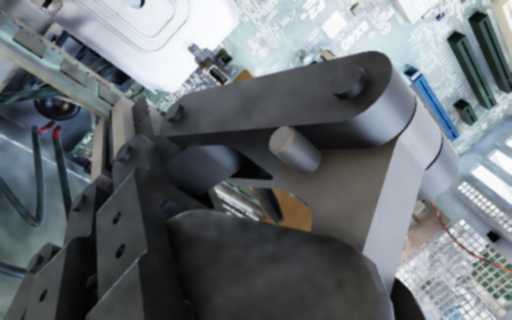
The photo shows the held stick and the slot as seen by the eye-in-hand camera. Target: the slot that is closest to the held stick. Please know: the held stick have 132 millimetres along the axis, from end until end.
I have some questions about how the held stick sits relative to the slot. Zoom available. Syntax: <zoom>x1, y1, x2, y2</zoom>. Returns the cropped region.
<zoom>30, 40, 300, 310</zoom>
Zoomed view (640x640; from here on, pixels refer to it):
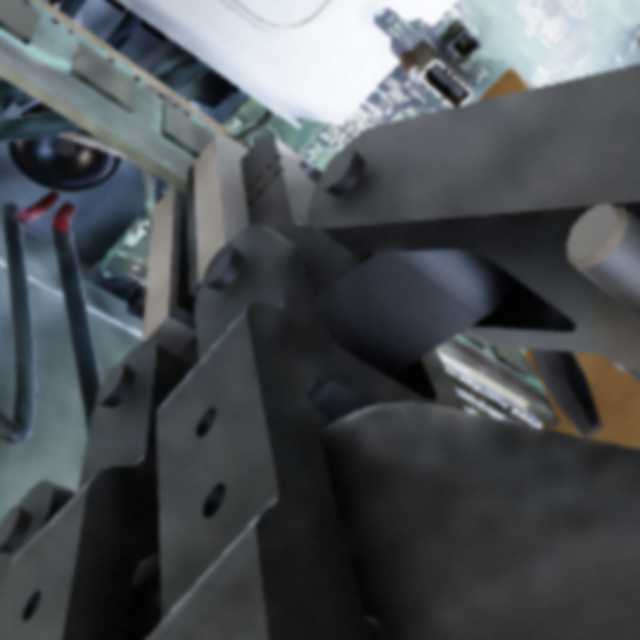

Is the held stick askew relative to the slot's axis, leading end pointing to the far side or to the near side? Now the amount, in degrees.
2° to the near side

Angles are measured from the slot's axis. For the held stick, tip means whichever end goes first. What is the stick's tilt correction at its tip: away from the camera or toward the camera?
The tip needs 2° away from the camera.

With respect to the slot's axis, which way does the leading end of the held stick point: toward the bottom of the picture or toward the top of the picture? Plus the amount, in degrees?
0°

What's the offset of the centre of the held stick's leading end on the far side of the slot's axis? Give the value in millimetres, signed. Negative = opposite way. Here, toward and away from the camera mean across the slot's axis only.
3

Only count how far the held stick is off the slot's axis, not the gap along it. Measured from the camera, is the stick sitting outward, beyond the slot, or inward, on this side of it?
Outward

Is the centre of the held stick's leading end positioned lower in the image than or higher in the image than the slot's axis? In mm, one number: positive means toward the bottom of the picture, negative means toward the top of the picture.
4
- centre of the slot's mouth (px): (560, 370)
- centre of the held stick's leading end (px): (534, 375)
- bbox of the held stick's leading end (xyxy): [511, 329, 561, 428]
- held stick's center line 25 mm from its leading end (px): (445, 317)
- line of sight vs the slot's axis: 49°
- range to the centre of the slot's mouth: 18.9 cm
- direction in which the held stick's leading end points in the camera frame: [0.65, 0.49, 0.57]
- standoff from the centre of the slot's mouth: 3 mm
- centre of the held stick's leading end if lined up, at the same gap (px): (552, 364)
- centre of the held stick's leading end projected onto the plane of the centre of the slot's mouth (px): (542, 381)
